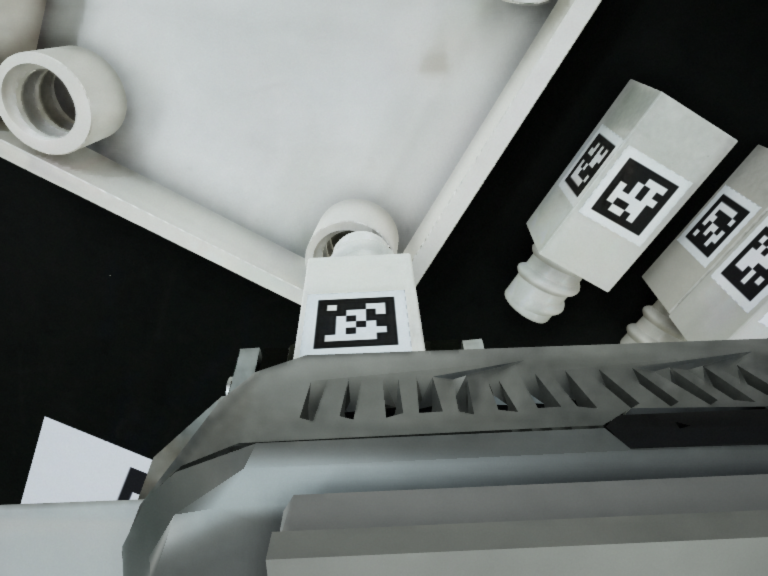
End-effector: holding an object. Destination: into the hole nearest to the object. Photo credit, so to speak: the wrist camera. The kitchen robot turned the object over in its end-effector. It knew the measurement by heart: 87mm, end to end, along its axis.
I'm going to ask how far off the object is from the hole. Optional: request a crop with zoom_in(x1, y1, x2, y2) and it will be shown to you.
zoom_in(230, 160, 480, 410)
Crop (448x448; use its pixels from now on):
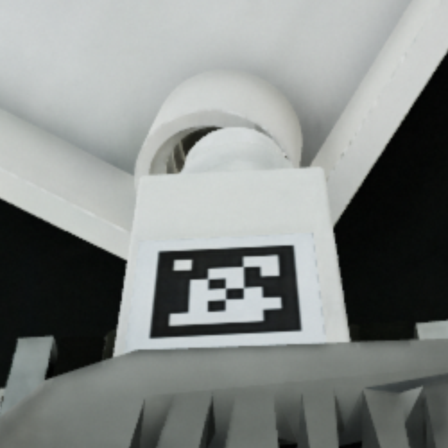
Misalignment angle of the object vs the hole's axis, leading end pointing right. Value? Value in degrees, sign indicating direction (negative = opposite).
-8
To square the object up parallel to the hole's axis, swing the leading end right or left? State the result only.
right
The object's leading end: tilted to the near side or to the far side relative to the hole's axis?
near side
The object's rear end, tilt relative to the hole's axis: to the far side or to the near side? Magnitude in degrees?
4° to the far side
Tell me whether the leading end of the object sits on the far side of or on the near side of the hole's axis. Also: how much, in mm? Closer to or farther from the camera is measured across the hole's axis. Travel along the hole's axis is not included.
5.9 mm to the near side
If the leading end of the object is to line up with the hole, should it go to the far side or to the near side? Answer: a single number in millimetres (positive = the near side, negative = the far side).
-5.9
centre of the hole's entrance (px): (210, 181)
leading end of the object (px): (236, 170)
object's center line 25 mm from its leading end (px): (236, 244)
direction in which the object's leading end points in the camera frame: [-0.04, -0.55, 0.83]
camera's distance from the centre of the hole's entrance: 20.0 cm
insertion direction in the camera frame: [0.07, -0.46, 0.88]
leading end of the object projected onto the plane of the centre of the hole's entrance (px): (238, 161)
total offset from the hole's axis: 7.3 mm
